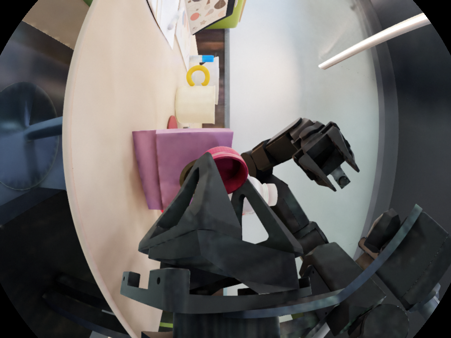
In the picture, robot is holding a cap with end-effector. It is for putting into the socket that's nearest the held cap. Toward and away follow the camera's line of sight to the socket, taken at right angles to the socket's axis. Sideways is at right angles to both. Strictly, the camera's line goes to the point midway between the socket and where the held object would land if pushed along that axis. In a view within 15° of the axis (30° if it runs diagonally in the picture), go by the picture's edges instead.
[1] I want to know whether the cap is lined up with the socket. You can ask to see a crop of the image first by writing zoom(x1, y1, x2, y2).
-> zoom(130, 70, 290, 230)
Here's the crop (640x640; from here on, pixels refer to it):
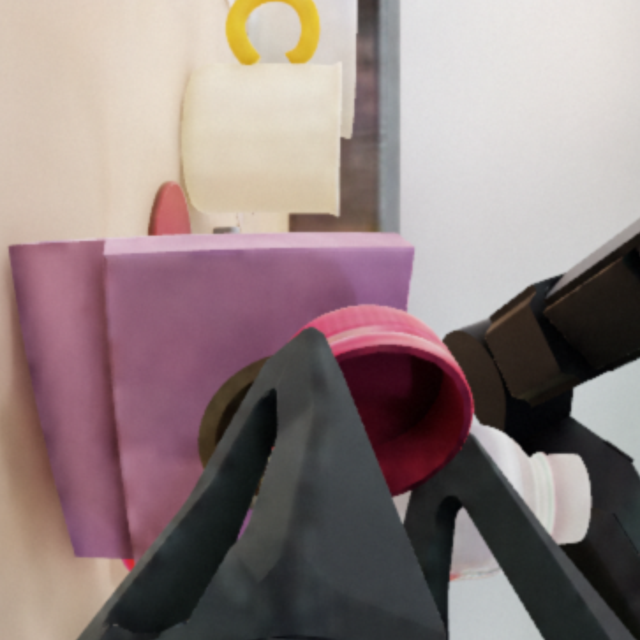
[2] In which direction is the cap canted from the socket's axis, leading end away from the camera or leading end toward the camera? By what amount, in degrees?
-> 5° toward
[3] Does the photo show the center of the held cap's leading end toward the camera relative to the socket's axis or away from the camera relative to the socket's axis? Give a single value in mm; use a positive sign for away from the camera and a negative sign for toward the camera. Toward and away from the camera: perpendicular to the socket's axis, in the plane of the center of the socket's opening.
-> -24.1
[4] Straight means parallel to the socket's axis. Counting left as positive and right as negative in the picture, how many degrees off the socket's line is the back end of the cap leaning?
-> 9°
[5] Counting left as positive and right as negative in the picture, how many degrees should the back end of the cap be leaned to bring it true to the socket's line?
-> -9°
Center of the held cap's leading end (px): (358, 379)
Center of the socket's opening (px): (292, 437)
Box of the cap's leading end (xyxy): [269, 301, 444, 446]
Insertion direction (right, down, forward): [-0.32, -0.47, 0.82]
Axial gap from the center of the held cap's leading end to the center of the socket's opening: 27.6 mm
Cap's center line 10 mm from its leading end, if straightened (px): (372, 401)
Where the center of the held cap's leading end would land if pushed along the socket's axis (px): (326, 331)
